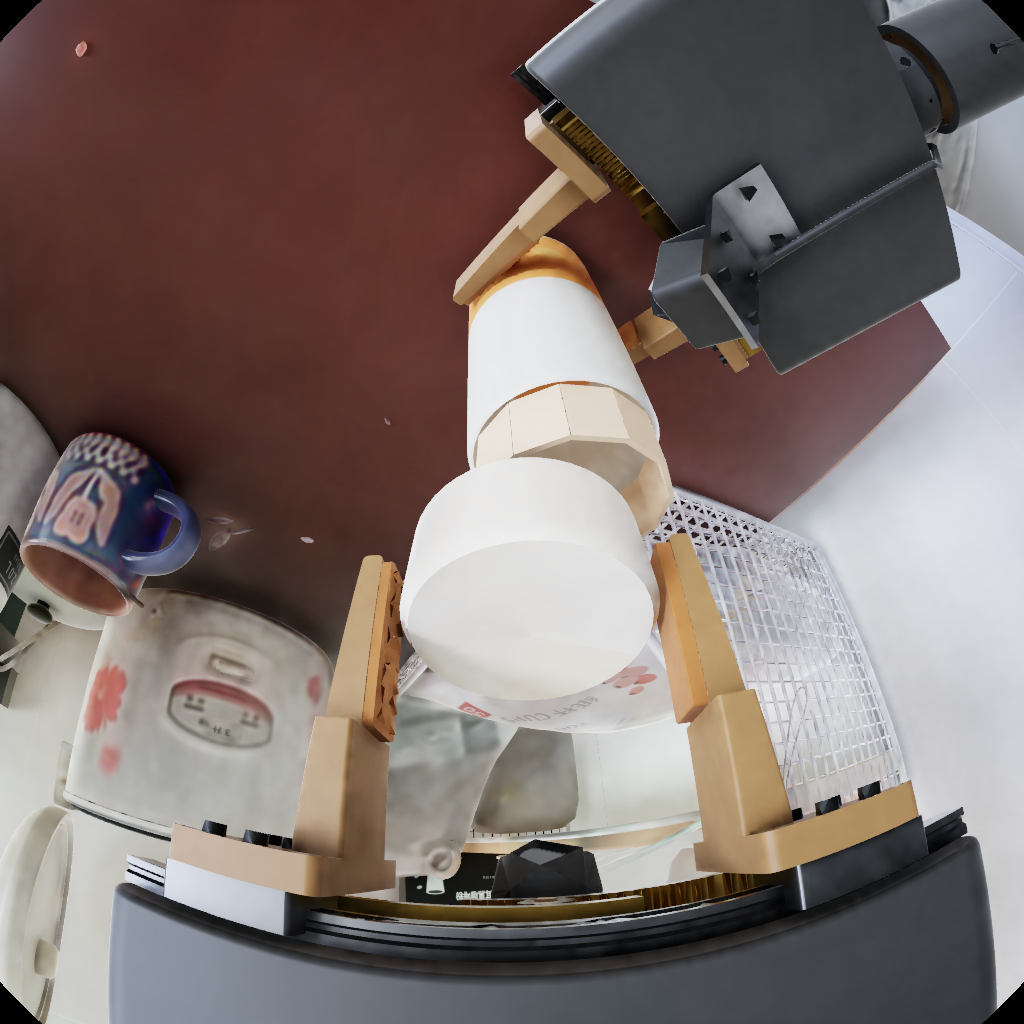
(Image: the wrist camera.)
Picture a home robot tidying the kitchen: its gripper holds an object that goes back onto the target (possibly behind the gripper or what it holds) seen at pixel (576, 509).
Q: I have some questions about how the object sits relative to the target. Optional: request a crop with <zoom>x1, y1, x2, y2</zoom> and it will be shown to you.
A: <zoom>190, 290, 760, 860</zoom>
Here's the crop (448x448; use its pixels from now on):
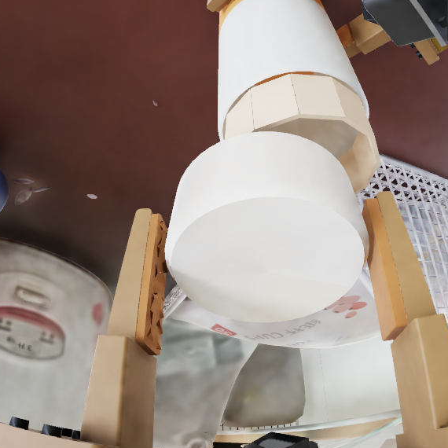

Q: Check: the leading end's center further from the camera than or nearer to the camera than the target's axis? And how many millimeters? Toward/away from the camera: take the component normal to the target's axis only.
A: Further, 1.8 mm

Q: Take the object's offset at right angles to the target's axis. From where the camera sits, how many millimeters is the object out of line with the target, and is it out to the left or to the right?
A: 12.9 mm, to the left

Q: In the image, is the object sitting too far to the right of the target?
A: No

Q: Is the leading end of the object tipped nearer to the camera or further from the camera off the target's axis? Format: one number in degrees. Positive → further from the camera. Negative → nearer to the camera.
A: 15.0

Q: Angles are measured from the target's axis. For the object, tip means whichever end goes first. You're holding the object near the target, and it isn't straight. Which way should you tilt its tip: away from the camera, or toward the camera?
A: toward
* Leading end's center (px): (264, 209)
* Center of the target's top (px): (303, 172)
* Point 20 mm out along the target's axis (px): (314, 230)
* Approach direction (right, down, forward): [-0.06, -0.77, 0.63]
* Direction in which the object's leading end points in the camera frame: [-0.01, -0.59, 0.81]
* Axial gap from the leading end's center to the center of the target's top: 9.9 mm
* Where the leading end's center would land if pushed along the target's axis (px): (262, 182)
